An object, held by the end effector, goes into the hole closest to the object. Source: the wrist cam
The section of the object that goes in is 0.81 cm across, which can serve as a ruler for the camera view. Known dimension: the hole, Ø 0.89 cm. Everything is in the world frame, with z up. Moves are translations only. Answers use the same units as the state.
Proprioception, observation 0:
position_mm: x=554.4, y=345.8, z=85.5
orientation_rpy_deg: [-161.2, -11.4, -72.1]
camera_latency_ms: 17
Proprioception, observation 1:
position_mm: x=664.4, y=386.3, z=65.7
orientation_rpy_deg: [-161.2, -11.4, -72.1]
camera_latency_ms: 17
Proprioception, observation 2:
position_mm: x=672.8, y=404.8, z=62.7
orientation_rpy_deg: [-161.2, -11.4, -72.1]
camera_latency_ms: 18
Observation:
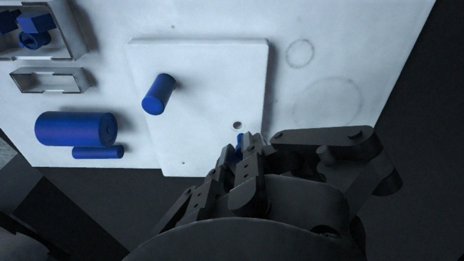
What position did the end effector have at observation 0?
x=554.4, y=345.8, z=85.5
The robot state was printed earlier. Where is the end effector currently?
x=672.8, y=404.8, z=62.7
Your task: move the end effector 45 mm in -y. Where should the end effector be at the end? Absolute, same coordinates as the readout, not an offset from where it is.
x=672.8, y=359.8, z=62.7
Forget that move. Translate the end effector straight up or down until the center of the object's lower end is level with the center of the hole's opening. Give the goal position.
x=672.8, y=404.8, z=46.3
